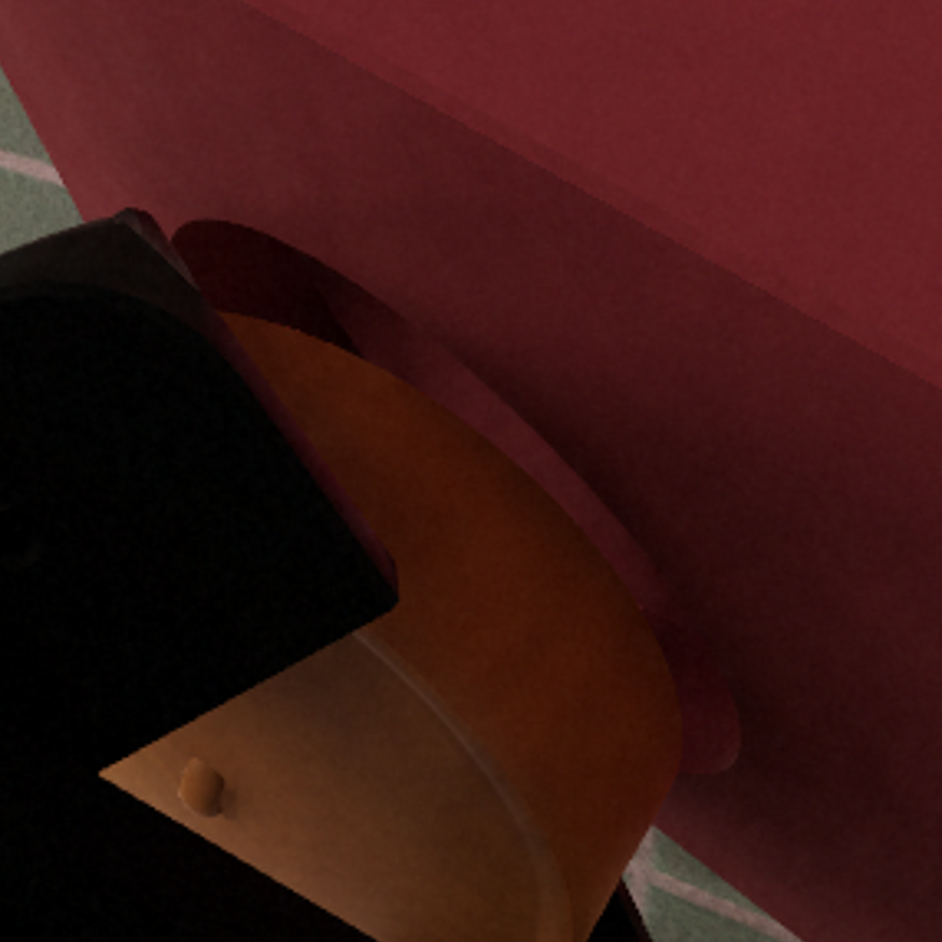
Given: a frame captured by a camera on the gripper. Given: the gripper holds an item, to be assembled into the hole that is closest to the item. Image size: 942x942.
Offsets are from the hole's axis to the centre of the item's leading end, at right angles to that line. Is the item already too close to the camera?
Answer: Yes
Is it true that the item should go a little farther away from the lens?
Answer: Yes
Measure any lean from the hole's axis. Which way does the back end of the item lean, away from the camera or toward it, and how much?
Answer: Toward the camera, 16.2 degrees.
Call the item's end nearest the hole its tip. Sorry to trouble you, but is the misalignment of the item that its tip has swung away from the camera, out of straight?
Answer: Yes
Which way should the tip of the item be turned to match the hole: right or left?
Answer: Right
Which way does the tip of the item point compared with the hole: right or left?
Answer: Left
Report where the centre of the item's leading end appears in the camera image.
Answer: [354, 588]
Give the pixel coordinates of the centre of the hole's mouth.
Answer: [435, 504]
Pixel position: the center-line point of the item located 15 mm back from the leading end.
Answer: [254, 722]
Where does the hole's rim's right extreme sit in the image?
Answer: [714, 773]
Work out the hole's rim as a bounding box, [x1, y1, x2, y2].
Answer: [168, 219, 737, 772]
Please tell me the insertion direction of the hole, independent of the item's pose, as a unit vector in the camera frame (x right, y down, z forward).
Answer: [0.67, -0.65, 0.37]
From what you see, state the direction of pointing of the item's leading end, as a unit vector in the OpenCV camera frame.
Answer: [0.52, -0.59, 0.62]
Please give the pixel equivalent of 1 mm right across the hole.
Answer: 11.3
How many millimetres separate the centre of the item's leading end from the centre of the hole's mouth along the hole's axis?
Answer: 11.1 mm
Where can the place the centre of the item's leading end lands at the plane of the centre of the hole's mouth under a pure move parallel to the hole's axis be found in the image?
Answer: [441, 496]
